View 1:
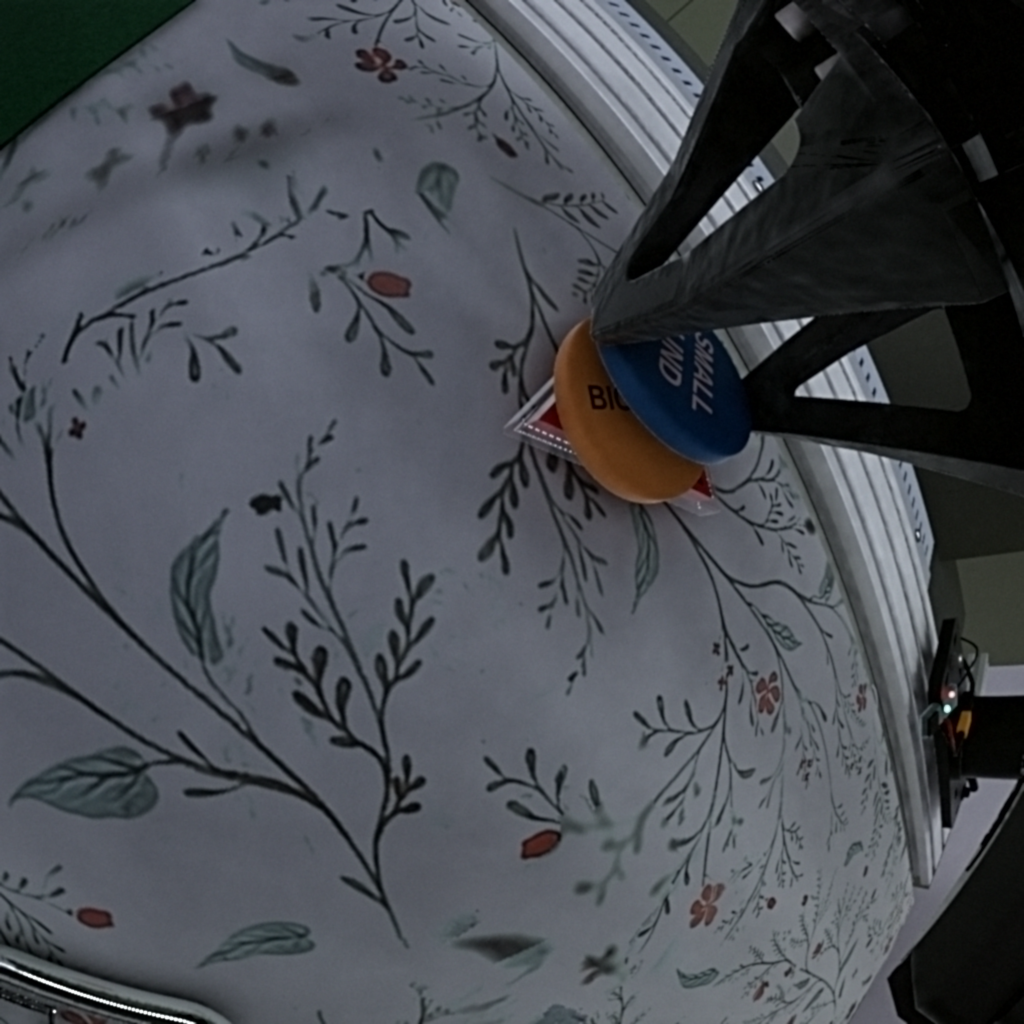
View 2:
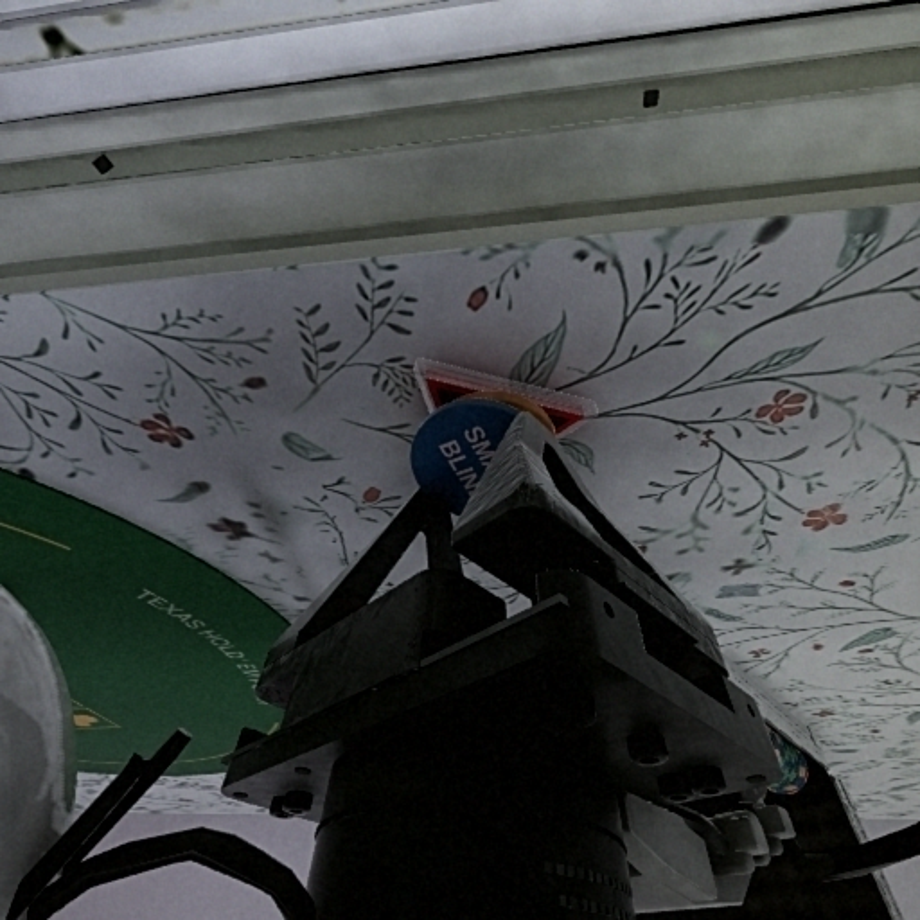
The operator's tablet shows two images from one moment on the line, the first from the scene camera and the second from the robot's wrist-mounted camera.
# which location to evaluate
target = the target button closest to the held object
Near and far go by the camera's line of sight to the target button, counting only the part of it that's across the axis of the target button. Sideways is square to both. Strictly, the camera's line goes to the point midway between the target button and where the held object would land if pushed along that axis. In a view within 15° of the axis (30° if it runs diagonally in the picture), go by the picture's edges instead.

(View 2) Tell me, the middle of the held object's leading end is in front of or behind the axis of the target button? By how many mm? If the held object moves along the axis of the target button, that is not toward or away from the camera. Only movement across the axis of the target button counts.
In front, 4.0 mm

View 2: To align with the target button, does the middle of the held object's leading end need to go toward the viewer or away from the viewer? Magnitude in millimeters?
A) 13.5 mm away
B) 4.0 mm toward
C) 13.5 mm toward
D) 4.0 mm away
D

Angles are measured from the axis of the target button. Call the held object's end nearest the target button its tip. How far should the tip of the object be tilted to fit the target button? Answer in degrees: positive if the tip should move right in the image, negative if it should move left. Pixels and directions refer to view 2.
-8°

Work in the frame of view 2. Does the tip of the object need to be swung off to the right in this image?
No.

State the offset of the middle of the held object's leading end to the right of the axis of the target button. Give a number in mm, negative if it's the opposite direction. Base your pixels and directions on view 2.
-3.7

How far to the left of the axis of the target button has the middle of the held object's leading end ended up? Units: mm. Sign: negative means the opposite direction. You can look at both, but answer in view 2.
3.7

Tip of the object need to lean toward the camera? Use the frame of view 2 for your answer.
Yes

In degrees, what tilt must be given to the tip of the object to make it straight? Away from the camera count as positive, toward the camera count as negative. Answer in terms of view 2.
-9°

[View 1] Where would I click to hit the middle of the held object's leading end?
[671, 371]

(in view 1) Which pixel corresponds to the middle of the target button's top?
[648, 400]

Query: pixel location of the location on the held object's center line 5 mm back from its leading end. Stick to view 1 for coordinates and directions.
[686, 360]

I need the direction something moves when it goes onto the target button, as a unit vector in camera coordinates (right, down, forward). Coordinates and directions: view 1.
[-0.50, 0.14, 0.85]

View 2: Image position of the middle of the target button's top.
[490, 453]

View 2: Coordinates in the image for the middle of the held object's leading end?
[480, 458]

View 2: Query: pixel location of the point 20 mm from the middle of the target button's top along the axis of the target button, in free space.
[491, 492]

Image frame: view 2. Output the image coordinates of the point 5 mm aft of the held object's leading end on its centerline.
[478, 466]

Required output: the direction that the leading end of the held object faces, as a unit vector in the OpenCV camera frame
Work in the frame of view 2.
[0.18, -0.56, 0.81]

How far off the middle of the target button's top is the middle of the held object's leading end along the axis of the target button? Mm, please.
7.2 mm

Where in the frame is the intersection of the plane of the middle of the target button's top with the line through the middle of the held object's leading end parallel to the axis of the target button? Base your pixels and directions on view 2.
[480, 445]

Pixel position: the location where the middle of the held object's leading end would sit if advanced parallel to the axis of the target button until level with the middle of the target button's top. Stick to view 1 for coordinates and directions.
[649, 381]

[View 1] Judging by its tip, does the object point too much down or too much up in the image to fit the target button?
down

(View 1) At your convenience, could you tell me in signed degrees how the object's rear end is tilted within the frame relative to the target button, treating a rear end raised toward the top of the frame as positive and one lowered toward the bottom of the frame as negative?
+9°
